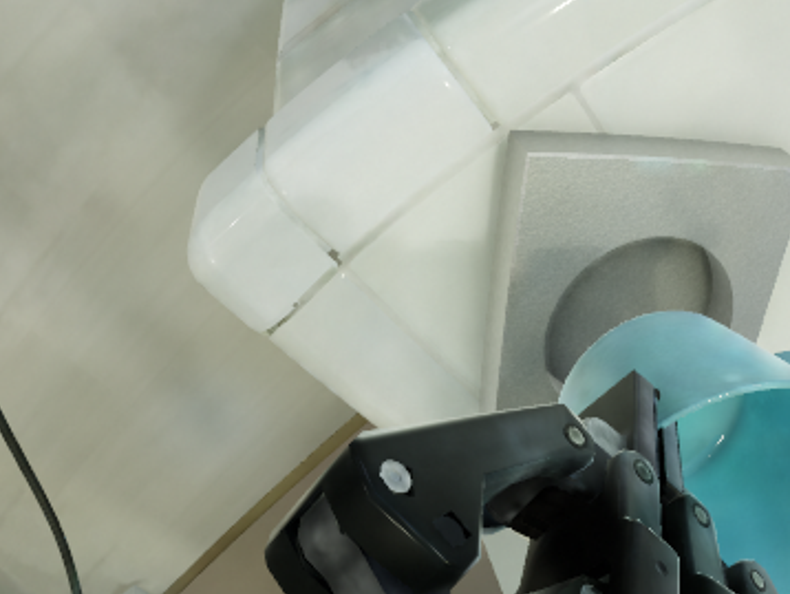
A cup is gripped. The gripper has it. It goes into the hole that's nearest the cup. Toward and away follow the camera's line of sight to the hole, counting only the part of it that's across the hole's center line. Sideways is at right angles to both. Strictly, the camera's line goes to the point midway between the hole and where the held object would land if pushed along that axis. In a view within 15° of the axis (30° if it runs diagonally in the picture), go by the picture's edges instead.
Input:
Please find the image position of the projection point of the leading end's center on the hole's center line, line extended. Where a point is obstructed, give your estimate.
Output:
(687, 392)
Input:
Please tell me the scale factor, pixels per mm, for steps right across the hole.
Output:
2.7
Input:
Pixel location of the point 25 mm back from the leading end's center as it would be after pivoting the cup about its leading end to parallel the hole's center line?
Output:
(685, 448)
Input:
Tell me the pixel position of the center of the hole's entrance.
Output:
(643, 333)
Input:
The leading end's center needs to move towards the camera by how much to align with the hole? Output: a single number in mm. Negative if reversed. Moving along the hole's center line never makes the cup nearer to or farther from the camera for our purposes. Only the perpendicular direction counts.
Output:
-6.2
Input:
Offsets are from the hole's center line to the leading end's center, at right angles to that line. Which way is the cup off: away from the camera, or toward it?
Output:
toward
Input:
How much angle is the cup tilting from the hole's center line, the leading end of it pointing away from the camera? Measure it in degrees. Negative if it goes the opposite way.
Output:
4.9
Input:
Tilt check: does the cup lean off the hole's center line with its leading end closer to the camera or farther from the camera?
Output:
Farther
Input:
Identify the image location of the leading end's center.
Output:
(652, 400)
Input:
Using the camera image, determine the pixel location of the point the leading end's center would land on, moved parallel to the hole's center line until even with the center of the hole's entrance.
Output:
(611, 340)
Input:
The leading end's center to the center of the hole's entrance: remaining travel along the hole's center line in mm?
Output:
37.4 mm
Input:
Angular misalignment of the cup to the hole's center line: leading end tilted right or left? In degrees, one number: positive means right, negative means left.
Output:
0.1
